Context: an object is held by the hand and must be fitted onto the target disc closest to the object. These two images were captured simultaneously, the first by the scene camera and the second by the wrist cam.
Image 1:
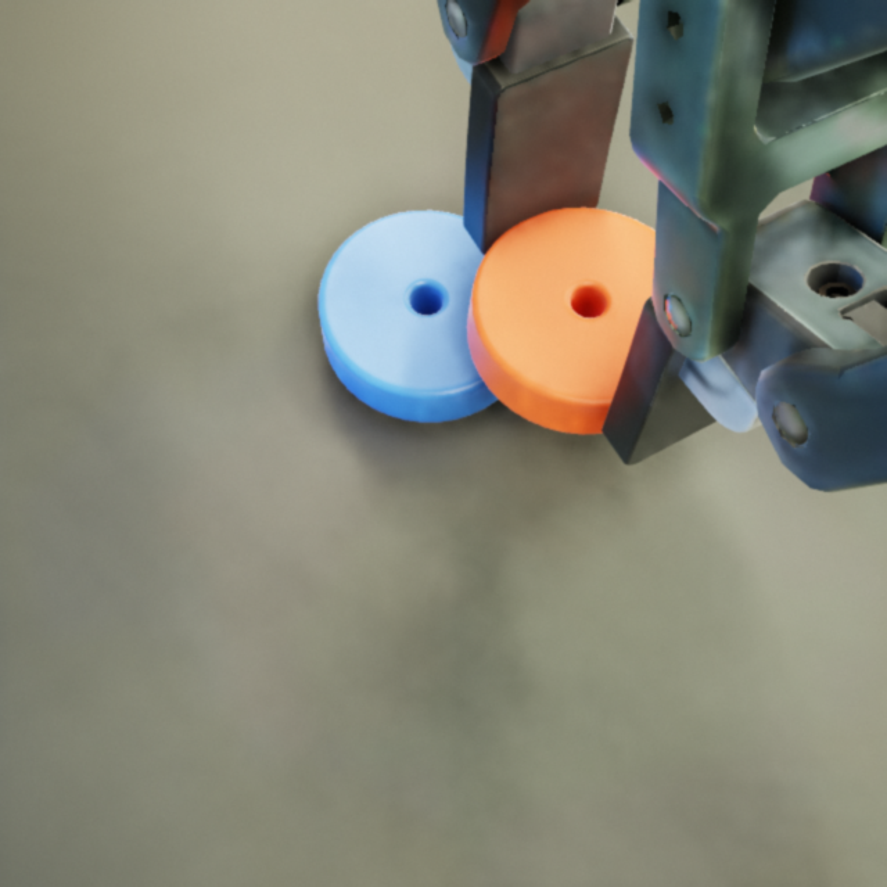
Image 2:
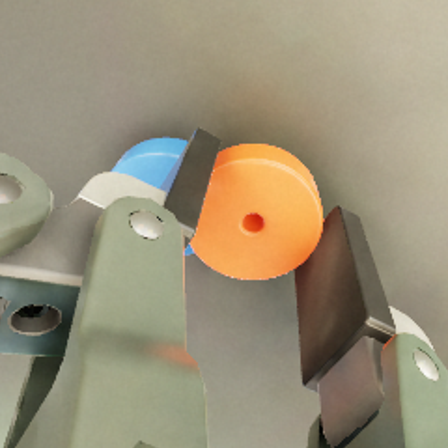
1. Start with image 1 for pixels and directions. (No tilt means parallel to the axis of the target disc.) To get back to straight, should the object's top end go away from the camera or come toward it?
Toward
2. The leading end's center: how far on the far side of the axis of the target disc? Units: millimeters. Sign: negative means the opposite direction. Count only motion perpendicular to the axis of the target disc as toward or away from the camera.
-5.9
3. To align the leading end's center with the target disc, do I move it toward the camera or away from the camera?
away
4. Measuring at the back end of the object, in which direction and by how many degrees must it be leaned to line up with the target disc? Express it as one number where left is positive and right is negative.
+3°
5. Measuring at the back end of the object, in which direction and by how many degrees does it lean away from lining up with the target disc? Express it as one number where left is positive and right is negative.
-3°
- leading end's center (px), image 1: [577, 337]
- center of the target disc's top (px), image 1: [426, 298]
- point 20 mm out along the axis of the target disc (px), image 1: [425, 223]
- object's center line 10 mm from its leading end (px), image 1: [588, 301]
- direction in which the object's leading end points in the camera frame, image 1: [-0.06, 0.46, 0.89]
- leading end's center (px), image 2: [253, 202]
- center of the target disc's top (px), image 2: [165, 208]
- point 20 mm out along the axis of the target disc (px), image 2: [144, 259]
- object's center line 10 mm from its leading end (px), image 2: [253, 224]
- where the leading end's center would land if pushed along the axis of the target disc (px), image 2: [254, 198]
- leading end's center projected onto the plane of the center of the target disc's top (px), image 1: [575, 344]
